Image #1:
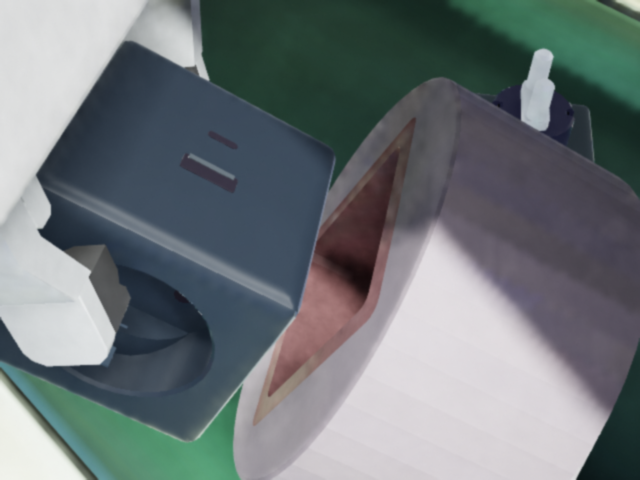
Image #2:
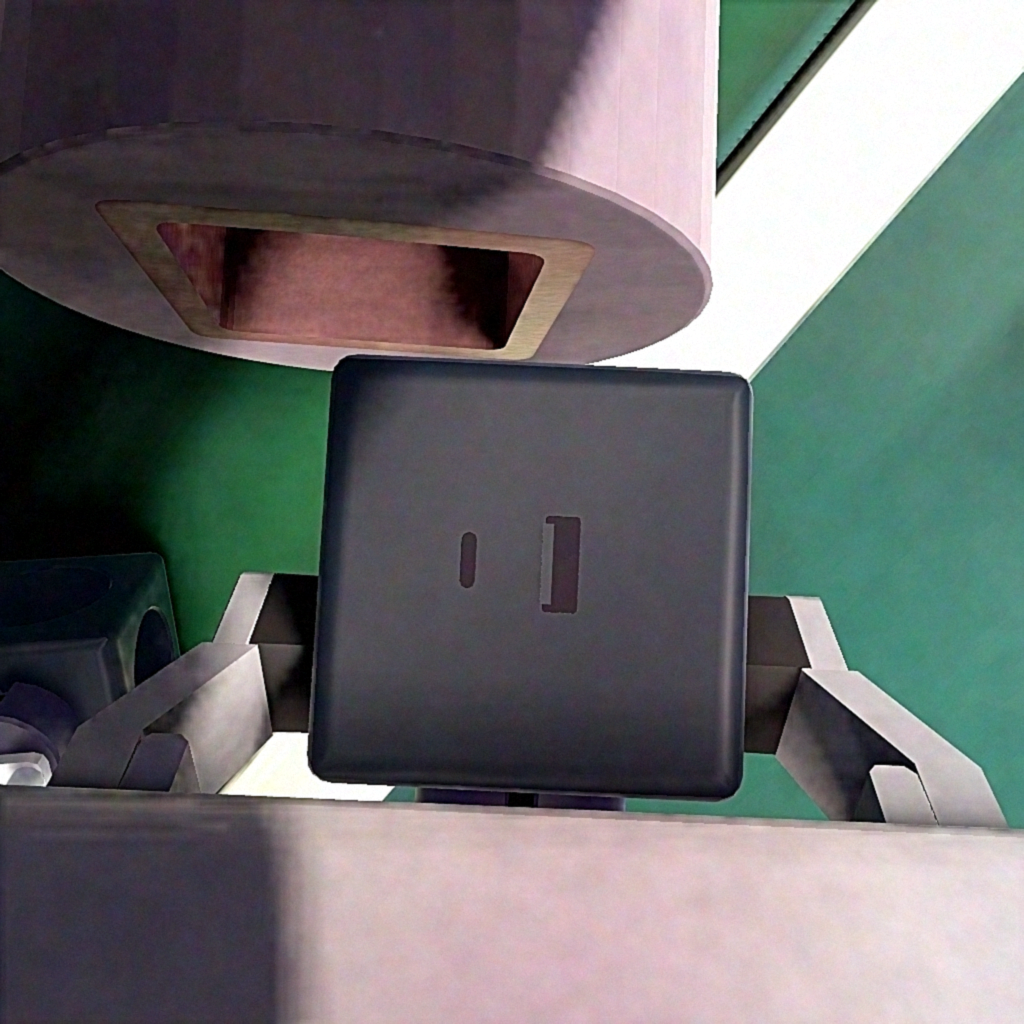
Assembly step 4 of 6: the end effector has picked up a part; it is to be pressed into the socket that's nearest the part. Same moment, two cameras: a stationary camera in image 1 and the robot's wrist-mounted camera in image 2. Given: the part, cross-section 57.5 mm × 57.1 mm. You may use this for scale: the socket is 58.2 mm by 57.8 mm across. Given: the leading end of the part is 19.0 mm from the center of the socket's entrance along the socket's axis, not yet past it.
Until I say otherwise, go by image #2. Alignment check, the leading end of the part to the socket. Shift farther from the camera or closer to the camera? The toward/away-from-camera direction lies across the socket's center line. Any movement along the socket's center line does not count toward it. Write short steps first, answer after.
Image #2: leading end at (538, 396), socket at (360, 297)
Image #1: leading end at (271, 298), socket at (333, 272)
Let g be the gap along the axis, d the offset away from image #2's camera, and s the offset to the right in image #2
s ≈ 30.8 mm
In image #2 it looks 12.9 mm out along the axis: 0.96 g + 0.3 d - 0.03 s = 12.9
In image #1 it looks 12.2 mm across the axis (down is positive): 0.69 d + 0.73 s = 12.2
Solving: g = 19.1 mm, d = -14.9 mm
Final answer: Farther

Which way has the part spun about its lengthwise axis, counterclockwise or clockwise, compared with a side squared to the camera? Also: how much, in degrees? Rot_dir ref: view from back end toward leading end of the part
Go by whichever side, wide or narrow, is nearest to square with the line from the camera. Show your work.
Across its leading end, its midline runs from (370, 388) to (706, 404)
Square to the camera, that would run from (371, 389) to (707, 403)
So it's rolled about 1° clockwise
Final answer: 1° clockwise

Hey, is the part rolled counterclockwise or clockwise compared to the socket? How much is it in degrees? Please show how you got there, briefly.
Across its leading end, its midline runs from (370, 388) to (706, 404)
Matched to the socket, that would run from (368, 383) to (700, 408)
So it's rolled about 8° counterclockwise
Final answer: 8° counterclockwise
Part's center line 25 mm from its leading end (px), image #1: (175, 251)
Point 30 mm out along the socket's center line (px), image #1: (237, 223)
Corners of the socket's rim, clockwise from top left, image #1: (402, 141), (366, 303), (265, 401), (309, 249)
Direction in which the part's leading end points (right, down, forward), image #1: [0.87, 0.45, 0.21]
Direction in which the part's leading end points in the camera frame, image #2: [0.05, -1.00, 0.08]
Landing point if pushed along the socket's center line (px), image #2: (543, 282)
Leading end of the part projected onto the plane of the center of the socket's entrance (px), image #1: (340, 332)
